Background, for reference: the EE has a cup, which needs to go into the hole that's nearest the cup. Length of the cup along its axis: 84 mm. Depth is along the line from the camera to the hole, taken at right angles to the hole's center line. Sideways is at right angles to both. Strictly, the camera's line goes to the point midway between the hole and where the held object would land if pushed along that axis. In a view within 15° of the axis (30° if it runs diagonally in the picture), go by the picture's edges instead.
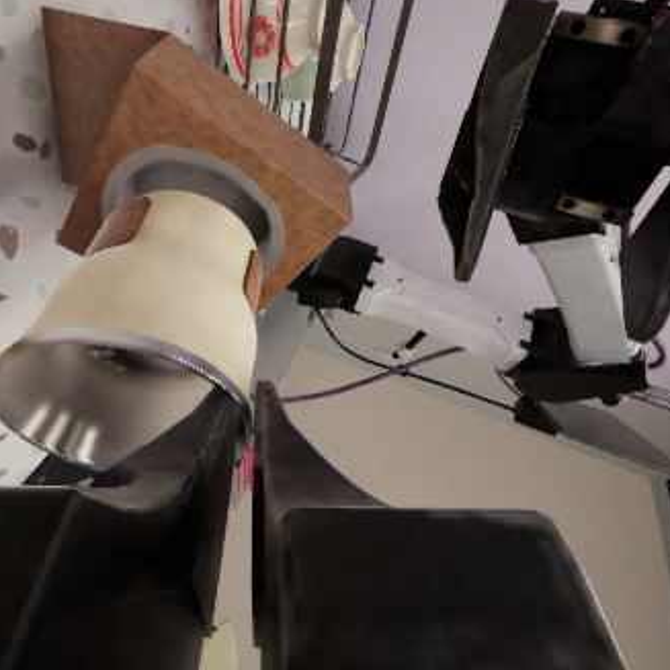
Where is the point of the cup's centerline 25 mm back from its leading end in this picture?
[172, 291]

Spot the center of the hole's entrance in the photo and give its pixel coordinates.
[194, 231]

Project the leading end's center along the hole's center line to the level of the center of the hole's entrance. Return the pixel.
[192, 238]

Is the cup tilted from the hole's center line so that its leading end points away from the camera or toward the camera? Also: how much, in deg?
0°

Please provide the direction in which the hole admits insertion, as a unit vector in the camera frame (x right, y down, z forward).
[0.06, -0.67, 0.74]

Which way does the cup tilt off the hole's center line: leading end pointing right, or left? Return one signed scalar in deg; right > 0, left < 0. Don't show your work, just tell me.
-1

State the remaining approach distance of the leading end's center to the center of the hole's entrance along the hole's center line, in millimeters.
11.7 mm

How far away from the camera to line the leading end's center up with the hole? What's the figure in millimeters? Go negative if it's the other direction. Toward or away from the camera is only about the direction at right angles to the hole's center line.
-4.1

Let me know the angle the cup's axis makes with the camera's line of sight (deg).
41
